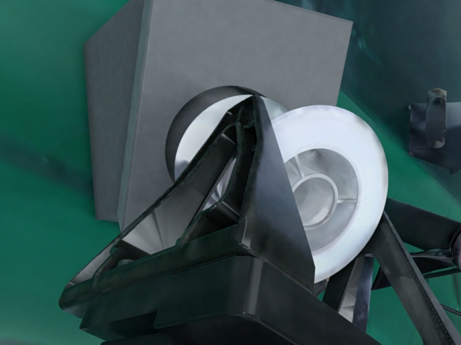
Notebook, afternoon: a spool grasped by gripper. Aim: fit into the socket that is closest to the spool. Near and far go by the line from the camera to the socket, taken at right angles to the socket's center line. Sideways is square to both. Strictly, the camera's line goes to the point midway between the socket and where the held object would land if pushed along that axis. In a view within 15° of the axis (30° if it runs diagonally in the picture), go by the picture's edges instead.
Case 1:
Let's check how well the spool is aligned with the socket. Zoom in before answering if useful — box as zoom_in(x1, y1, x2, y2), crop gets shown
zoom_in(100, 20, 380, 300)
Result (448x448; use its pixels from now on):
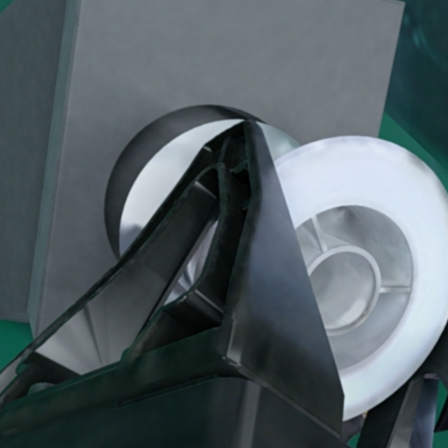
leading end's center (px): (229, 232)
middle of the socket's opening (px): (209, 209)
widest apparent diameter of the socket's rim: 206 px
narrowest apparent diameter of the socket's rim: 197 px
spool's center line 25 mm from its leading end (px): (271, 256)
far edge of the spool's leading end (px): (313, 273)
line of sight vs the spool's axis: 30°
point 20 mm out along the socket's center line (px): (230, 219)
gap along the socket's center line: 23.8 mm
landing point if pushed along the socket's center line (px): (204, 218)
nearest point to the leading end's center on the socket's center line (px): (235, 221)
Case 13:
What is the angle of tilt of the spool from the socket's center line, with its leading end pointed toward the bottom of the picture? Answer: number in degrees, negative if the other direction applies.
-1
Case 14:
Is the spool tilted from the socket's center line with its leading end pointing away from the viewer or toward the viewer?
toward
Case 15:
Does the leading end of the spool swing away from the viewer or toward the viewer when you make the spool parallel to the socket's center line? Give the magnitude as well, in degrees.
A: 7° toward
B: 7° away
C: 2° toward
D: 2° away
B
